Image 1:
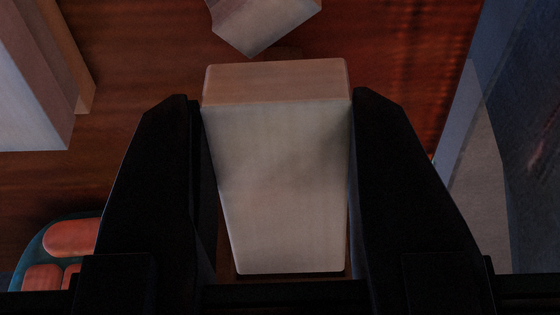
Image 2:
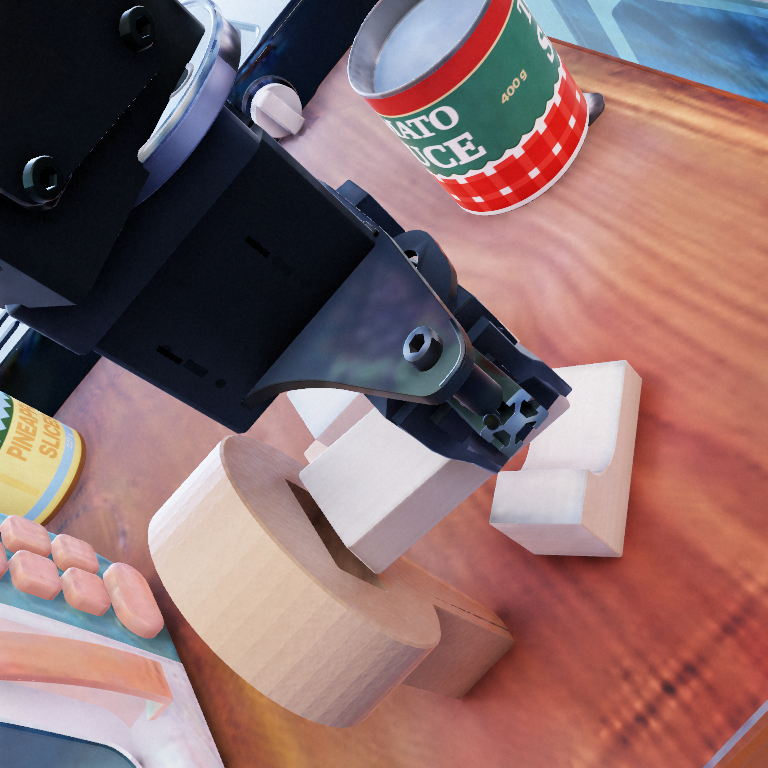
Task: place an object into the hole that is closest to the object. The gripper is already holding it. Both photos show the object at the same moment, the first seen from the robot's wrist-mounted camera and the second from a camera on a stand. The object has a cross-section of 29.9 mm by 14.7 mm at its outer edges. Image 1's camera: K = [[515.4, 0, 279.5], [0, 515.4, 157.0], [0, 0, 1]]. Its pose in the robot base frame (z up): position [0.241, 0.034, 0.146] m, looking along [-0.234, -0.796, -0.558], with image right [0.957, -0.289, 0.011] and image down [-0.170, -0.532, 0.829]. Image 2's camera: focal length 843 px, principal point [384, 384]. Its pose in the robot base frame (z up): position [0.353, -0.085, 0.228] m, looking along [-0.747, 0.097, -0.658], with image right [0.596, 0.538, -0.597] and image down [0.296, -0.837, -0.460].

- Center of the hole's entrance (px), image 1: [289, 247]
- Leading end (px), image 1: [290, 251]
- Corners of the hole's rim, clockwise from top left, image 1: [232, 220], [344, 216], [350, 276], [230, 280]
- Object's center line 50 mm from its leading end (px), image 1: [278, 121]
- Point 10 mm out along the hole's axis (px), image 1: [288, 232]
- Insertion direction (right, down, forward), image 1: [0.04, 0.56, 0.83]
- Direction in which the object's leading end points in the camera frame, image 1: [0.06, 0.70, 0.71]
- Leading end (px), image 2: [335, 524]
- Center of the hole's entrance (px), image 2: [334, 533]
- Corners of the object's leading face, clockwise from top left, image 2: [295, 473], [326, 503], [378, 577], [346, 548]
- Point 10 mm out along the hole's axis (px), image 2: [362, 504]
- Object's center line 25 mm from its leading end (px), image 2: [414, 456]
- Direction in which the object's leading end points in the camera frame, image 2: [-0.76, 0.65, -0.04]
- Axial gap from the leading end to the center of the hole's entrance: 2.4 mm
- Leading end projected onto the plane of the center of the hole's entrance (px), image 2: [329, 531]
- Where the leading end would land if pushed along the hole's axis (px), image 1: [290, 255]

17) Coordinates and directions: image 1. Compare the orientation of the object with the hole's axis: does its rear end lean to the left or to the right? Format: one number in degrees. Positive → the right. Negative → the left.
-1

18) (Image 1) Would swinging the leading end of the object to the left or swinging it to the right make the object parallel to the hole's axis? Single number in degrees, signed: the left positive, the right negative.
1

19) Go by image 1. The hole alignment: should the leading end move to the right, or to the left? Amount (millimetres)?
Left, 0.2 mm

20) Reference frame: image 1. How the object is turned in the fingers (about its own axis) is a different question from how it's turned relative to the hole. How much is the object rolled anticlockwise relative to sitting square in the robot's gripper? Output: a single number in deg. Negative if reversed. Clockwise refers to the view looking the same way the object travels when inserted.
0

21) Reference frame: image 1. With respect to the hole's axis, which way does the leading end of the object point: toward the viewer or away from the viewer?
Toward

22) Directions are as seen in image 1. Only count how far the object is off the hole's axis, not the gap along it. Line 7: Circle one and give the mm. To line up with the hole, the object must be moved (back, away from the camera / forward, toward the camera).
Back, away from the camera, 2.4 mm
